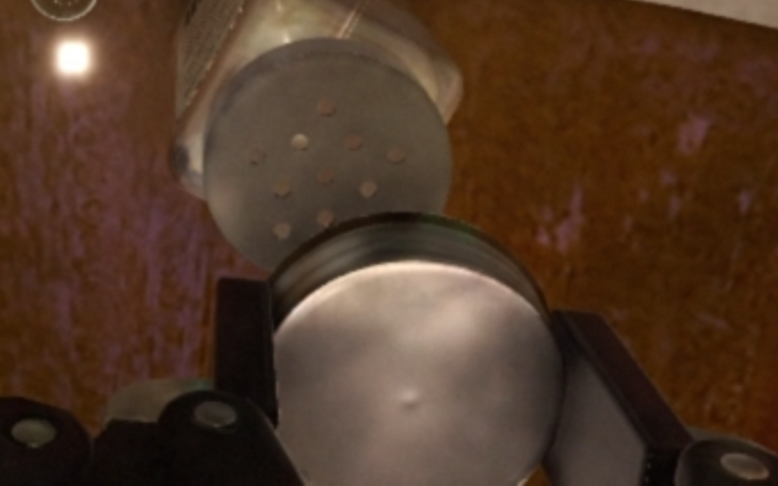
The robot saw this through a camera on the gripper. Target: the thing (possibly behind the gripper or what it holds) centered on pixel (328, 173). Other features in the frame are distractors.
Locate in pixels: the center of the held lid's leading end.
[396, 347]
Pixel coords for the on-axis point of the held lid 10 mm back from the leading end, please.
[407, 388]
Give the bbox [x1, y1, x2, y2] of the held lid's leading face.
[244, 208, 551, 474]
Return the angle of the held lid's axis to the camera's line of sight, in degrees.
34
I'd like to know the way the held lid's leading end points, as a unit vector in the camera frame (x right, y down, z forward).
[0.03, -0.30, 0.95]
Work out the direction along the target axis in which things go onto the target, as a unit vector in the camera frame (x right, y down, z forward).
[0.00, -0.27, 0.96]
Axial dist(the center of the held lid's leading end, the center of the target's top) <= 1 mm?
no
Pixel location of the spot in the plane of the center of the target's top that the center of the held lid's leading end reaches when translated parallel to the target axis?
[371, 266]
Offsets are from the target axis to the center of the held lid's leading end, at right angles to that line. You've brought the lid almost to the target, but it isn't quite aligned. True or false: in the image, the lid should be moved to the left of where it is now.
True
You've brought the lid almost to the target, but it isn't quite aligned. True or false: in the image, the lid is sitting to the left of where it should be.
False
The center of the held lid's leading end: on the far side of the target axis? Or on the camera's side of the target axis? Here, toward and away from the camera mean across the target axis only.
far side
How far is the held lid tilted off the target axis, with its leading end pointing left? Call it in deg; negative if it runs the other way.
-2
